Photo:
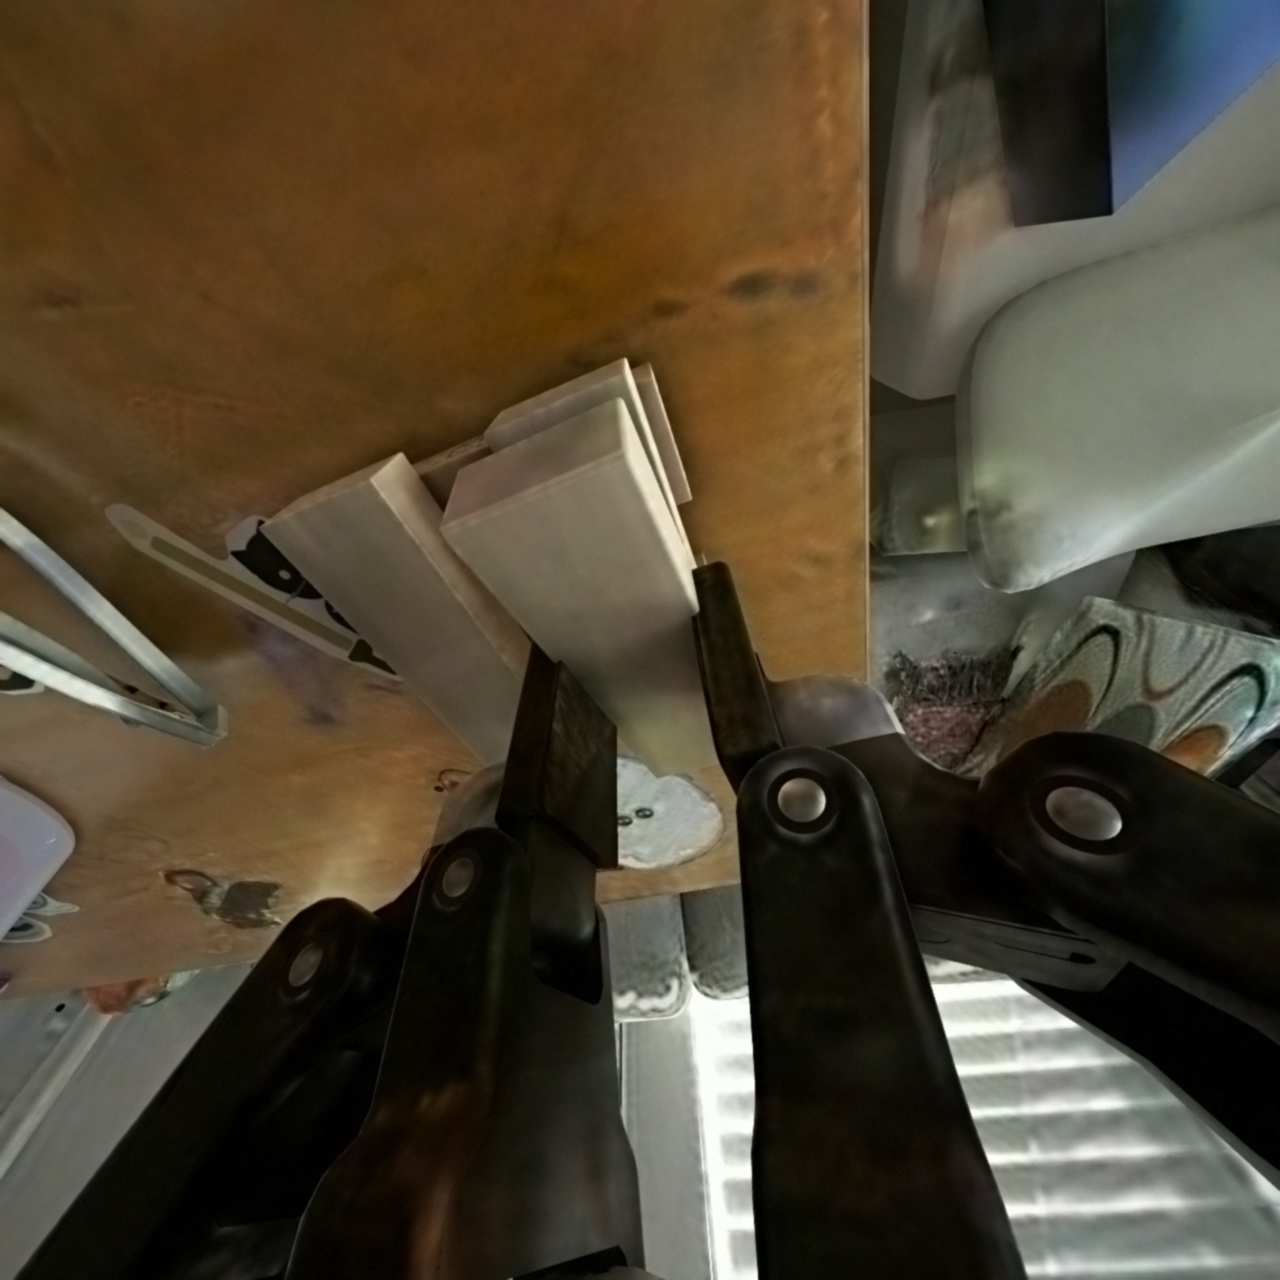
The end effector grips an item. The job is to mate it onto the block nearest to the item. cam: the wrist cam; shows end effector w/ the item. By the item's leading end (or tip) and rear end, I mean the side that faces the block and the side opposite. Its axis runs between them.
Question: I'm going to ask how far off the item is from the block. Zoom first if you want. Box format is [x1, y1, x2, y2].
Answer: [250, 220, 1020, 990]
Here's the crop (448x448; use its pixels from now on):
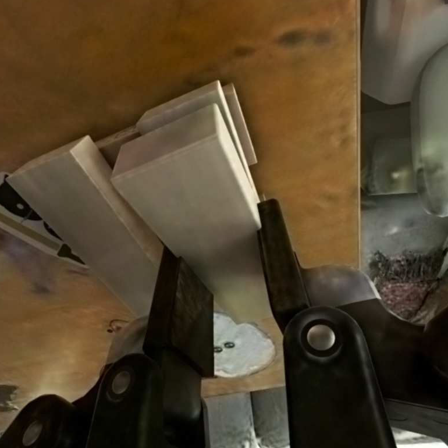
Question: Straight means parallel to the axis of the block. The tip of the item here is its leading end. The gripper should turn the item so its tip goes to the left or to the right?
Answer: So the tip goes to the right.
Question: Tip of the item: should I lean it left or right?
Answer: Right.
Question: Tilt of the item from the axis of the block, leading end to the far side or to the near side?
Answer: near side
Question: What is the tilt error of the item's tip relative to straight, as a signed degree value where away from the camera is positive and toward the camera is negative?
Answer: -10°
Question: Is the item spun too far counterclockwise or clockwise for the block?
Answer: Counterclockwise
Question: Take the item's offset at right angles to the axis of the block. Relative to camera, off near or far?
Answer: Near
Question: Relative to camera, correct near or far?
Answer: Far
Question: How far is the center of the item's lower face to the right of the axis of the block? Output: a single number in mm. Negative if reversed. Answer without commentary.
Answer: 0.6
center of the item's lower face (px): (227, 229)
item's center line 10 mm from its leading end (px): (230, 253)
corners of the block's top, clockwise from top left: (132, 123), (219, 86), (285, 280), (228, 295)
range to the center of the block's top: 9.5 cm
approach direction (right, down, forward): [-0.02, -0.62, 0.78]
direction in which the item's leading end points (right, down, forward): [-0.08, -0.75, 0.66]
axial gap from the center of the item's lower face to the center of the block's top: 7.2 mm
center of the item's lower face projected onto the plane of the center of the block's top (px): (226, 217)
